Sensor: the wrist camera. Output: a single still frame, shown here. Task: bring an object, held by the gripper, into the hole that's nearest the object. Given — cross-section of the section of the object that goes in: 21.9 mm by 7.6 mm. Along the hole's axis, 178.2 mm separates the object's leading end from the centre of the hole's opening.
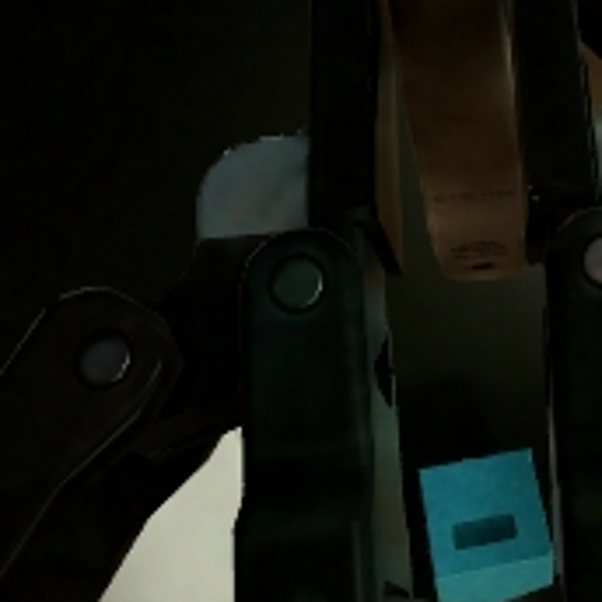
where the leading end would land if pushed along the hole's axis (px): (500, 534)
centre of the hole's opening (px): (484, 531)

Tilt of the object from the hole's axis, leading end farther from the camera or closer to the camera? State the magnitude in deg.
24° farther
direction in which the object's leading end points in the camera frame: [0.00, 0.29, 0.96]

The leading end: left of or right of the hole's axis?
right

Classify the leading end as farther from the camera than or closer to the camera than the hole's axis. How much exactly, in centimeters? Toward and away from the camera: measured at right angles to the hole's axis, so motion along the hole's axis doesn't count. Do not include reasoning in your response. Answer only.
0.16 cm closer

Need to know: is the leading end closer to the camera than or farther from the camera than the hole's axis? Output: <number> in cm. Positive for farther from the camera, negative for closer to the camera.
-0.16
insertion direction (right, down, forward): [0.01, 0.66, 0.75]

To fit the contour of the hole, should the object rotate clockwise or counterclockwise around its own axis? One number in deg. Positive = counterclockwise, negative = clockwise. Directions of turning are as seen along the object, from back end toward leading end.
+7

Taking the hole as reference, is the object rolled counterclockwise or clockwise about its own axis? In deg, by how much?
7° clockwise
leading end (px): (484, 267)
